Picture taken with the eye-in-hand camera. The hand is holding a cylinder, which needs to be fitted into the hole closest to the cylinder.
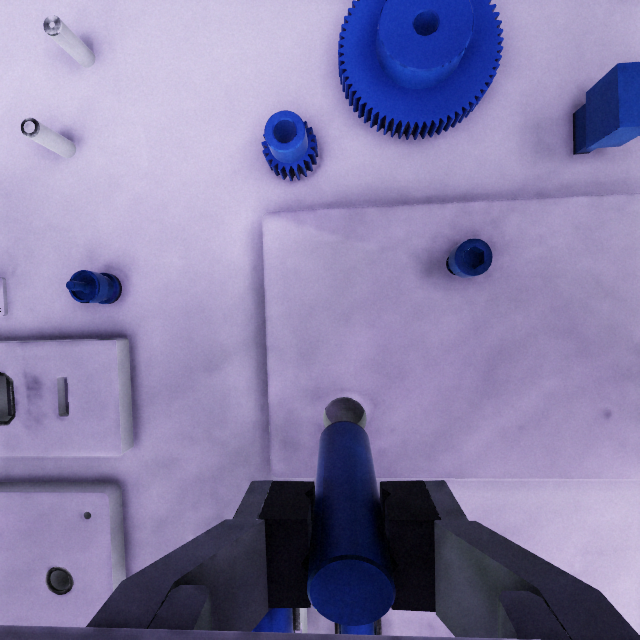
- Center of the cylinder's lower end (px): [344, 443]
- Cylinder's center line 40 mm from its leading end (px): [348, 550]
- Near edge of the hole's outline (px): [344, 397]
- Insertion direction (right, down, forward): [0.07, -0.03, 1.00]
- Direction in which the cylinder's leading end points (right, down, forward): [0.05, -0.21, 0.98]
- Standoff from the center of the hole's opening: 26.0 mm
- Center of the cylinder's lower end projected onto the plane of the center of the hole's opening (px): [344, 417]

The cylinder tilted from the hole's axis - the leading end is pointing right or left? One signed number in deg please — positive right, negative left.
-1

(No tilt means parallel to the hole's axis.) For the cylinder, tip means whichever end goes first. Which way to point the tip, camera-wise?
Away from the camera.

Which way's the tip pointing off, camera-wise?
Toward the camera.
